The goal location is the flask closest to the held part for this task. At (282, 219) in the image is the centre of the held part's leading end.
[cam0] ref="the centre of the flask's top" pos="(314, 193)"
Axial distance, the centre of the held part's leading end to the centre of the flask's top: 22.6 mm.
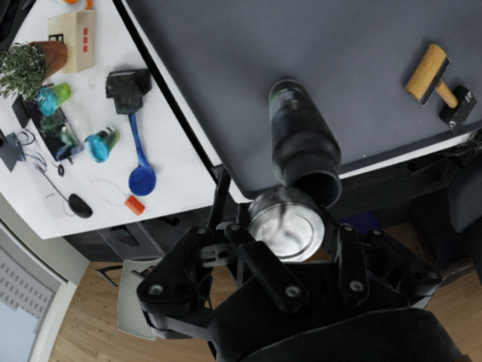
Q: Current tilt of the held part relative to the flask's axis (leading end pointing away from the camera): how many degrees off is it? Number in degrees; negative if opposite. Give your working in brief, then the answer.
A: Leading end at (282, 219)
20 mm back along its center line: (286, 235)
If it were straight, that would be at (283, 241)
The difference has a component of 4.2 px towards the camera
At about 0.84 px/mm, that's 4.2 / 0.84 = 5.0 mm
Its back end leans asin(5.0 / 20) = 14° that way, so its leading end points away from the camera
Final answer: 14
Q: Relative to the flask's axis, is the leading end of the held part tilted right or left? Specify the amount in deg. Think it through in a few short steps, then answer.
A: Leading end at (282, 219)
20 mm back along its center line: (286, 235)
If it were straight, that would be at (283, 241)
The difference has a component of 4.1 px right
At about 1.43 px/mm, that's 4.1 / 1.43 = 2.9 mm
Its back end leans asin(2.9 / 20) = 8° that way, so its leading end points left
Final answer: left, 8°
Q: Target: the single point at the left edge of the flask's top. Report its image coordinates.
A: (285, 197)
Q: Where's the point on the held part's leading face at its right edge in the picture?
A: (317, 211)
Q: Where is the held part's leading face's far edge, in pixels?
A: (288, 246)
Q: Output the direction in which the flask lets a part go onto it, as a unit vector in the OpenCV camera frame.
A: [0.10, -0.63, 0.77]
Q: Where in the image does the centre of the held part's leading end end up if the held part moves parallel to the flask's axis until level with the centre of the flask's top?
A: (281, 199)
